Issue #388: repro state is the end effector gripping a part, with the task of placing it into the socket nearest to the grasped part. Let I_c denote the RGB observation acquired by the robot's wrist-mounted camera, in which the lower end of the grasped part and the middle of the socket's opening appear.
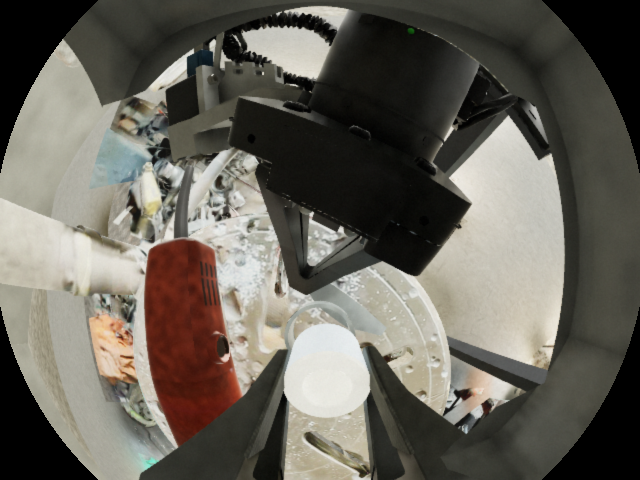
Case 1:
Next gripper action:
Swing the part's back end 11° toward the top of the picture, pivoting on its leading end. Move the part 0.0037 m left and 0.0059 m toward the top of the picture. Then guide it straight in.
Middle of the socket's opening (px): (319, 338)
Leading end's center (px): (326, 352)
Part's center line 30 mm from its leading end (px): (327, 386)
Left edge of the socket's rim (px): (287, 337)
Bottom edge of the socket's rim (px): (319, 367)
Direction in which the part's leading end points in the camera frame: [0.01, 0.01, 1.00]
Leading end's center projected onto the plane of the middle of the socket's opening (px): (326, 348)
